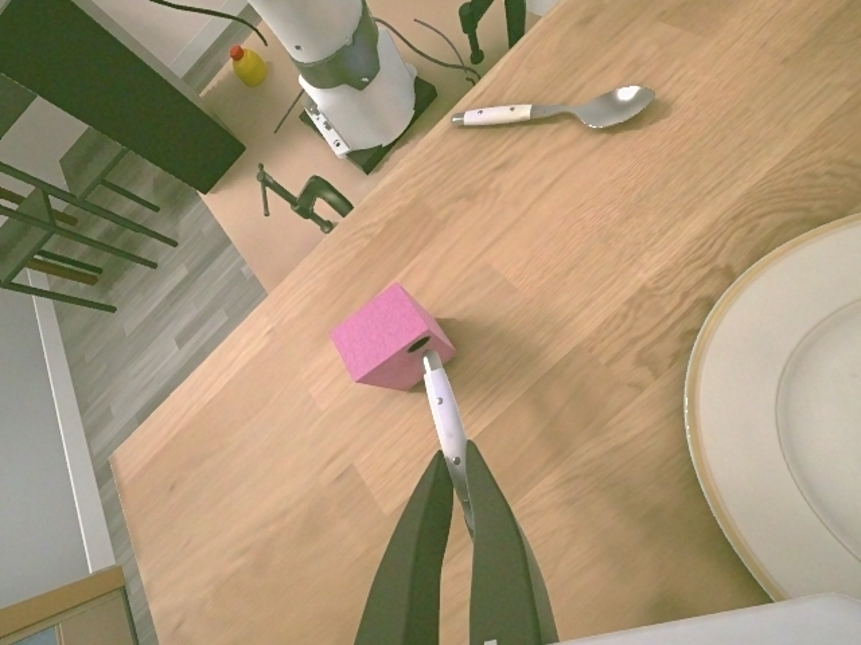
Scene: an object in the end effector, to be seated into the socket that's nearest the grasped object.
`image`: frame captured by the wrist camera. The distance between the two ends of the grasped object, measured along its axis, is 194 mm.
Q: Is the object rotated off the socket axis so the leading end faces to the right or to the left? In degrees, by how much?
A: right, 15°

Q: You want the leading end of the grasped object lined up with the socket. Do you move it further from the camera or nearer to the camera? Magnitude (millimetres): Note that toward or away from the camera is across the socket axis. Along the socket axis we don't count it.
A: Hard to tell from this view: somewhere between 7.0 mm nearer and 3.0 mm further. A closer look or another angle would help.

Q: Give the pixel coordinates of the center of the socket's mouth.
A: (418, 344)

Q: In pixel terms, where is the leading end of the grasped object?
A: (427, 349)

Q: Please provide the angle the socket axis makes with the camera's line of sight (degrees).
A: 69°

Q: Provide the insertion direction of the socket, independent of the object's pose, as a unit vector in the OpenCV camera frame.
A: [-0.52, -0.76, 0.38]

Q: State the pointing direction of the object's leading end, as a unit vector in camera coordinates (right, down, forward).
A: [-0.27, -0.87, 0.41]

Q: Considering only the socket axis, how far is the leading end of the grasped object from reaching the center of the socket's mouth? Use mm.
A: 5.0 mm

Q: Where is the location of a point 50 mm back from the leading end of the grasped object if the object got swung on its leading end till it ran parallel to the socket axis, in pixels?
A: (472, 419)

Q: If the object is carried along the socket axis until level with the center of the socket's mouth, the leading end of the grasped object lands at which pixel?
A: (423, 343)

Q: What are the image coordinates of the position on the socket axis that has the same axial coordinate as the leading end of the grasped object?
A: (423, 350)
